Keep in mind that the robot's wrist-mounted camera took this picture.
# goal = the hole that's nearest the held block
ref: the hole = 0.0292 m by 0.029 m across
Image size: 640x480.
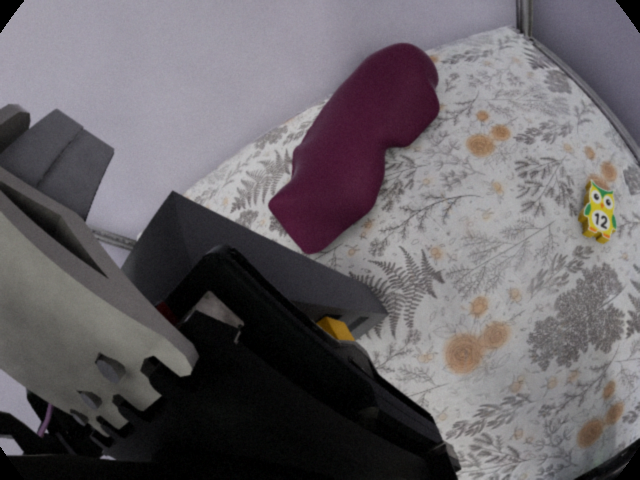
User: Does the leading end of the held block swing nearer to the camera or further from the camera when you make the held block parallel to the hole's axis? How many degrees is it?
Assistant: nearer, 9°
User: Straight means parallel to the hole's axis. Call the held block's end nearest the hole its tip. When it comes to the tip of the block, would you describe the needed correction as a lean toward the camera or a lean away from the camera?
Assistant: Toward
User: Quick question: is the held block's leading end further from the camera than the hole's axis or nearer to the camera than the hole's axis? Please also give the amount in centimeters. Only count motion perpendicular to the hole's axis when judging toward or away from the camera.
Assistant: Can't tell exactly from this view: probably between 1.6 cm nearer and 0.4 cm nearer. I'd look again from closer, or from another side.
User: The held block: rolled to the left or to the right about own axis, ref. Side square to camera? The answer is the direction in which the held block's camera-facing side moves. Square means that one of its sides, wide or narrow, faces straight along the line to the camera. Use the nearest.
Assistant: left
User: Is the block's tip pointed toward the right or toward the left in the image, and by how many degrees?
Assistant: Toward the right, 4°
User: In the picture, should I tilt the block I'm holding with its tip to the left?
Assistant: Yes
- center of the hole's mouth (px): (319,327)
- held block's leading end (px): (320,329)
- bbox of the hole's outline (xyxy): [292, 313, 343, 339]
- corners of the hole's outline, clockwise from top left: (292,339), (325,313), (343,315), (313,337)
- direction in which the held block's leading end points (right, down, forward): [-0.42, -0.64, 0.64]
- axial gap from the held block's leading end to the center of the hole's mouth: 0.4 cm
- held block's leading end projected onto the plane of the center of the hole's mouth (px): (317,325)
